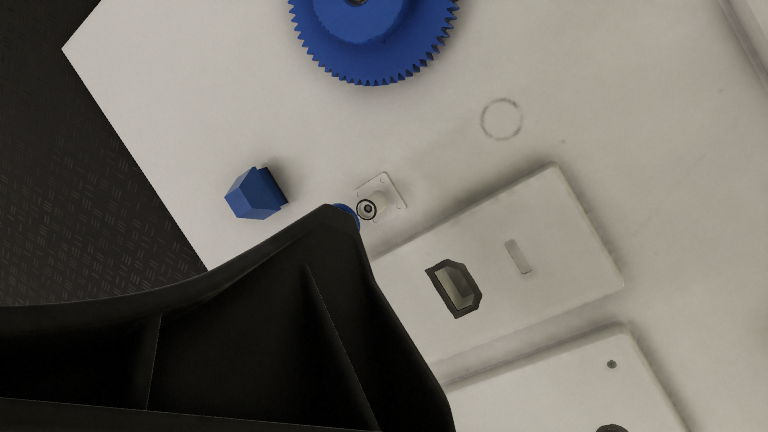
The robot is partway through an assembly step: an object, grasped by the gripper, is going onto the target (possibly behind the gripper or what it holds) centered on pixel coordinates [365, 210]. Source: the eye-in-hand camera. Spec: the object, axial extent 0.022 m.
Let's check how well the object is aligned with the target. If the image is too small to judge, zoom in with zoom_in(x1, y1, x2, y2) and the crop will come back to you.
zoom_in(290, 170, 390, 270)
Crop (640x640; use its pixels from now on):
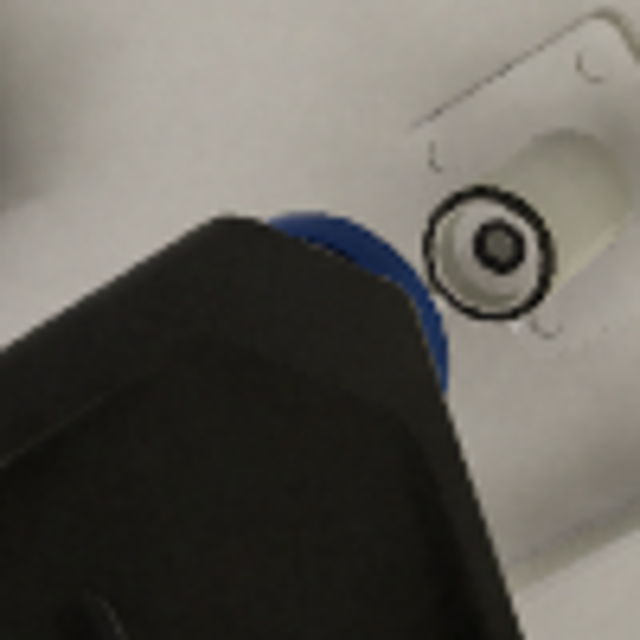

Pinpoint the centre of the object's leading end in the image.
x=330, y=339

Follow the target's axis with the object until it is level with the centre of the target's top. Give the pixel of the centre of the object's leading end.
x=471, y=235

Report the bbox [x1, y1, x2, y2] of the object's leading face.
[211, 209, 453, 466]

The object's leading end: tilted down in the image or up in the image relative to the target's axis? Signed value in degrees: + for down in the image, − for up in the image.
-2

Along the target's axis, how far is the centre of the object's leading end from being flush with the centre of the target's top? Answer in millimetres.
20.8 mm

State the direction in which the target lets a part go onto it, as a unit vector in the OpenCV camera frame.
[0.32, -0.28, 0.90]

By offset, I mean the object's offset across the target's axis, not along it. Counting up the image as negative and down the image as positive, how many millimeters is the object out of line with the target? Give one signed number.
-1.2 mm

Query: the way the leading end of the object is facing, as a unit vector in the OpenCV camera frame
[0.40, -0.31, 0.86]

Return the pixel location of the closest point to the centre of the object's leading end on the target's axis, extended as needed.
x=346, y=363

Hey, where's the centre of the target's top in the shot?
x=486, y=257
